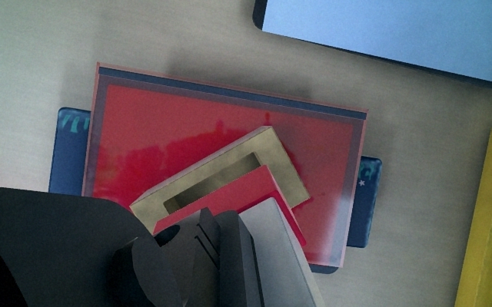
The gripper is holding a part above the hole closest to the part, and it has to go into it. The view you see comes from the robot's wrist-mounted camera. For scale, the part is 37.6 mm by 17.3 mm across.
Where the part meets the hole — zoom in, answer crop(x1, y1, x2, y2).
crop(160, 77, 390, 307)
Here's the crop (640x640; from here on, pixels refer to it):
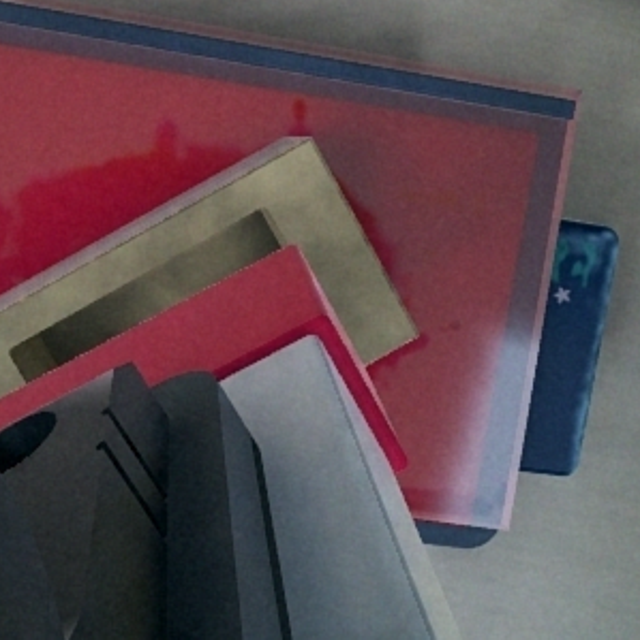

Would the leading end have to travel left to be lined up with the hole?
Yes

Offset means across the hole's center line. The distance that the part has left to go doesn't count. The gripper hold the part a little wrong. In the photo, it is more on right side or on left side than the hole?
Right side

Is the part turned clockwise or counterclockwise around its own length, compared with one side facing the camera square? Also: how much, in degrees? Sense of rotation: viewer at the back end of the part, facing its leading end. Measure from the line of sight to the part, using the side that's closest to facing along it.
27° counterclockwise

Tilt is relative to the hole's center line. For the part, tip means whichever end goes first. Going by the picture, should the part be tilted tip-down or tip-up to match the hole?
tip-down

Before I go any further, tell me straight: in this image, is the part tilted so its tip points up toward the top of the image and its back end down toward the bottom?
Yes

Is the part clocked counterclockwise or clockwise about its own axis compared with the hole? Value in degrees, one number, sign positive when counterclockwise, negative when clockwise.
0
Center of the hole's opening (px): (172, 339)
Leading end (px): (178, 385)
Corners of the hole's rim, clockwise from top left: (6, 350), (265, 205), (334, 327), (79, 471)
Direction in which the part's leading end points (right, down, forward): [-0.08, -0.28, 0.96]
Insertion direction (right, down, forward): [-0.07, -0.08, 0.99]

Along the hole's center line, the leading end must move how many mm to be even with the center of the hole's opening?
Hard to tell from nearly end-on: roughly 22 to 37 mm. A side view would settle it.
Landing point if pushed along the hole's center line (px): (177, 339)
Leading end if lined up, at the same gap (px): (172, 385)
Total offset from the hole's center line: 1 mm
